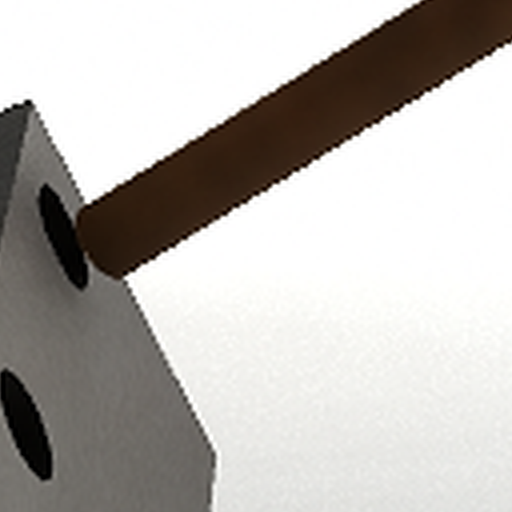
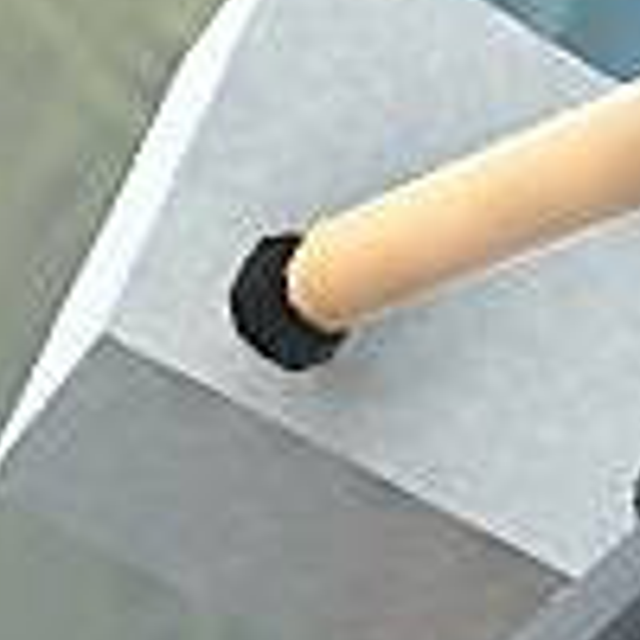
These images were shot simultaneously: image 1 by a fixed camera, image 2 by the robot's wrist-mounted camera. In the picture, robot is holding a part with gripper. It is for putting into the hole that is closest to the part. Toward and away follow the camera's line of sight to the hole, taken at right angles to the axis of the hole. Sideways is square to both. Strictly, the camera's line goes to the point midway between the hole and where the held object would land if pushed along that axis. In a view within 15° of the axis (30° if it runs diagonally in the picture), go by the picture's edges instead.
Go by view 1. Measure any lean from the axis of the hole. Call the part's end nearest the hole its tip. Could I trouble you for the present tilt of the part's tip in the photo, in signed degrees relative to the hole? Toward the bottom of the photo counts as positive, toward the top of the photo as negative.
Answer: +9°
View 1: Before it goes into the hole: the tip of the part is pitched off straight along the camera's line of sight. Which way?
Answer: Away from the lens
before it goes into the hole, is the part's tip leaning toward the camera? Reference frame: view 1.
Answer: no
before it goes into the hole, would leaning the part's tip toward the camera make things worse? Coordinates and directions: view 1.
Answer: no
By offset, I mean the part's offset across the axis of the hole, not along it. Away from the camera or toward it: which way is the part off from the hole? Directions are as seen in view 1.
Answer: toward
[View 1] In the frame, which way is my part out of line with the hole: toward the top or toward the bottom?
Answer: bottom
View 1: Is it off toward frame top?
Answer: No
